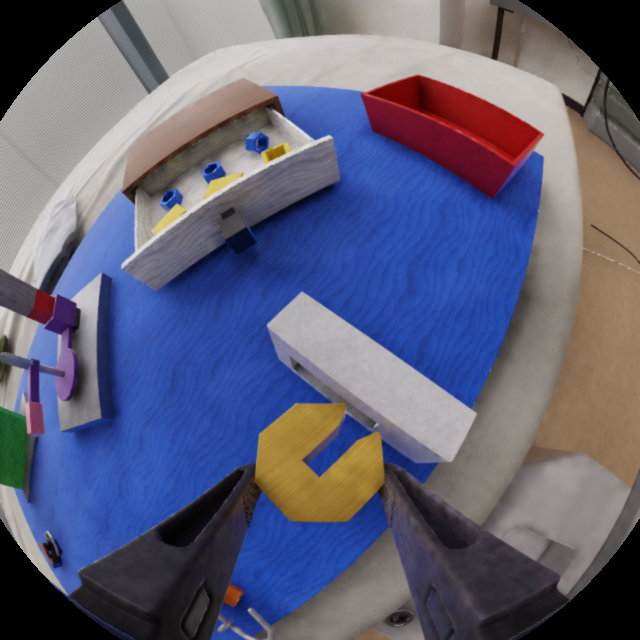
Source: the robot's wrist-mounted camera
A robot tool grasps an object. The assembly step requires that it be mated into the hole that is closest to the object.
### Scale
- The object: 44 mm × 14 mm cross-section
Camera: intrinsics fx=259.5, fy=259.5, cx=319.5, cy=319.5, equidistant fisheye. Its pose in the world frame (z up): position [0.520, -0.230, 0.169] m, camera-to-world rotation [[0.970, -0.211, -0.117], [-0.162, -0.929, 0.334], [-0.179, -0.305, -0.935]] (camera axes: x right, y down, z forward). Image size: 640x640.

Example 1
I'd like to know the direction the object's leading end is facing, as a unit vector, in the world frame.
[0.75, 0.54, -0.39]
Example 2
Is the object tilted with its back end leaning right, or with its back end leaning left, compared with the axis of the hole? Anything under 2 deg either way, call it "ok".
left
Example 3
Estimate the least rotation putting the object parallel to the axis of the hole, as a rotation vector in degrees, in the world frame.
[6, -4, 6]
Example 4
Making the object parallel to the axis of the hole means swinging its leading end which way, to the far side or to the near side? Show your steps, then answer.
If it were straight, the object would be seen about 79° from end-on
It's seen about 72° from end-on
Its back end leans 79 - 72 = 7° to the near side, so its leading end points to the far side
So: near side
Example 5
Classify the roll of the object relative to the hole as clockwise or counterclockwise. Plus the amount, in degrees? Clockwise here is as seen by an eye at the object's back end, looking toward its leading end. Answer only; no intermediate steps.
counterclockwise, 8 deg
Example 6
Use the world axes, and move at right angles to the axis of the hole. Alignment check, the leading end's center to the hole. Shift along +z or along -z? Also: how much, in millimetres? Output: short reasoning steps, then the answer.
Move right ≈ -16.7 mm, along [0.66, -0.75, -0.05]
Move to the far side ≈ 3.8 mm, along [-0.24, -0.15, -0.96]
z: -16.7 × -0.05 + 3.8 × -0.96 = -2.8 mm
So: -z, 2.8 mm
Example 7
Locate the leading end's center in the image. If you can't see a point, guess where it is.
(360, 424)
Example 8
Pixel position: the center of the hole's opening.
(331, 394)
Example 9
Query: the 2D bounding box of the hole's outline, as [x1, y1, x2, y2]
[289, 355, 379, 429]
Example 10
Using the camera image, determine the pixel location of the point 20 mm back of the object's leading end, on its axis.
(323, 460)
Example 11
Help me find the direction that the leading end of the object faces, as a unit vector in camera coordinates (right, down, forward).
[0.71, -0.54, 0.46]
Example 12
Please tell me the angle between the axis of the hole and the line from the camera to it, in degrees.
77 deg
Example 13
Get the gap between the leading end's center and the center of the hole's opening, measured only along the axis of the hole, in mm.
3.3 mm
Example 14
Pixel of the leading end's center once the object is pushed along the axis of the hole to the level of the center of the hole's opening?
(365, 417)
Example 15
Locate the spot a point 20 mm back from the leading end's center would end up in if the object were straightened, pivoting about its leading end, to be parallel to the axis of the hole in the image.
(327, 463)
